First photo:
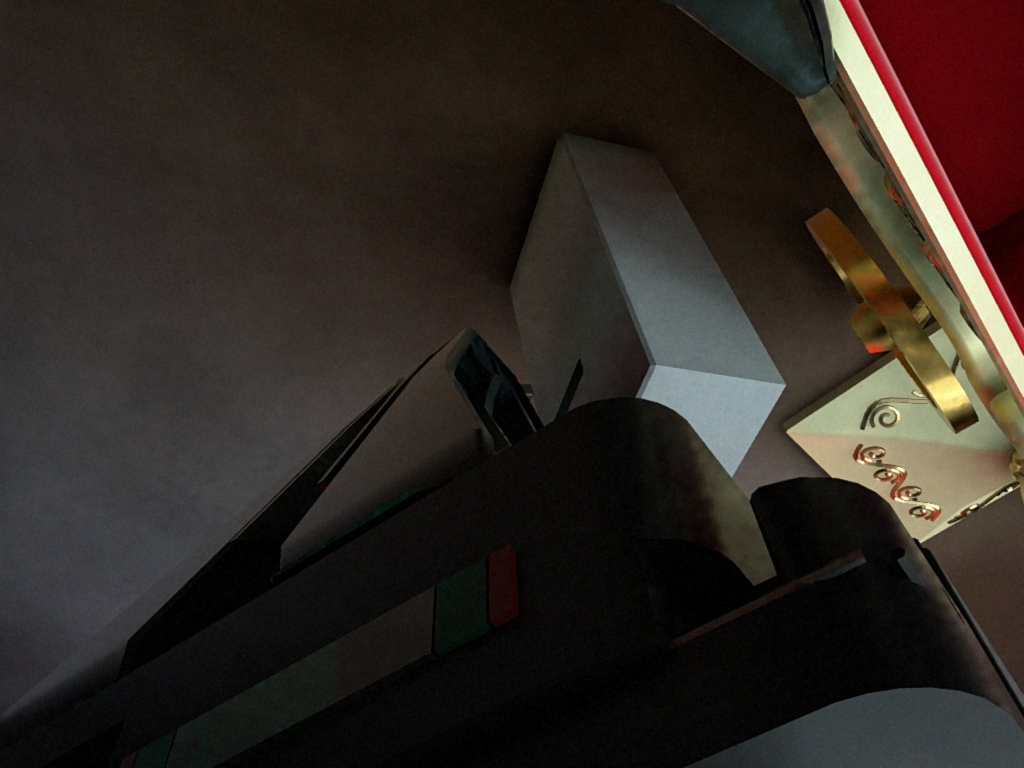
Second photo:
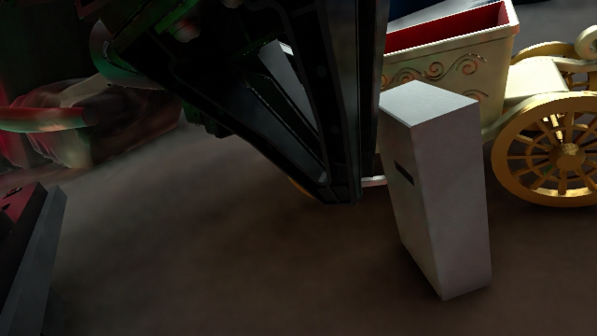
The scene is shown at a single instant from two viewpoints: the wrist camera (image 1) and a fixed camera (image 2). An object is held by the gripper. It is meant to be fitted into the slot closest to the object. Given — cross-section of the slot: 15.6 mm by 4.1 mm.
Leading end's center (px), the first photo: [530, 394]
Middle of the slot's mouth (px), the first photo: [567, 399]
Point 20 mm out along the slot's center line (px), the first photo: [455, 383]
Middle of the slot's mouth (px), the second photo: [403, 172]
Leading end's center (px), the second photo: [386, 179]
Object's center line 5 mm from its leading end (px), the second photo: [372, 181]
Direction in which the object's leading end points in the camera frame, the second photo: [0.99, -0.11, 0.03]
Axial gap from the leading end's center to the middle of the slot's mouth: 6.8 mm
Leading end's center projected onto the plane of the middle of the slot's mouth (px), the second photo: [403, 172]
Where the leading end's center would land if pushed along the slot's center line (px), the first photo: [567, 399]

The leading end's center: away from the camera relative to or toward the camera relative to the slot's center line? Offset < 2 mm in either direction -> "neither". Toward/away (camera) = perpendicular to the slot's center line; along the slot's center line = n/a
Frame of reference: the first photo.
neither

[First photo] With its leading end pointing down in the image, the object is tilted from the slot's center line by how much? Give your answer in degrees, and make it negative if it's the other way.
-6

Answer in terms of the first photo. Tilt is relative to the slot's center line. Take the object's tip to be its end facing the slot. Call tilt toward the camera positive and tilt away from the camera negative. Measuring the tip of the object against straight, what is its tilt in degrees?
-13°

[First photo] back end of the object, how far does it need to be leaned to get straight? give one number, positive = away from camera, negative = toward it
+13°

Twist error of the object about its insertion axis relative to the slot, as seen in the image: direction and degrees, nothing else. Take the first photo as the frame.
clockwise 11°

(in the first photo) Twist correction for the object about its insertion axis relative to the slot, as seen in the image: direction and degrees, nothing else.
counterclockwise 11°

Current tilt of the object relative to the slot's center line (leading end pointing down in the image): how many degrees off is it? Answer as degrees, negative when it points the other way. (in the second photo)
13

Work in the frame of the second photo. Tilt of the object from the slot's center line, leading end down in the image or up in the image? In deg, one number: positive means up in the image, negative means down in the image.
-13
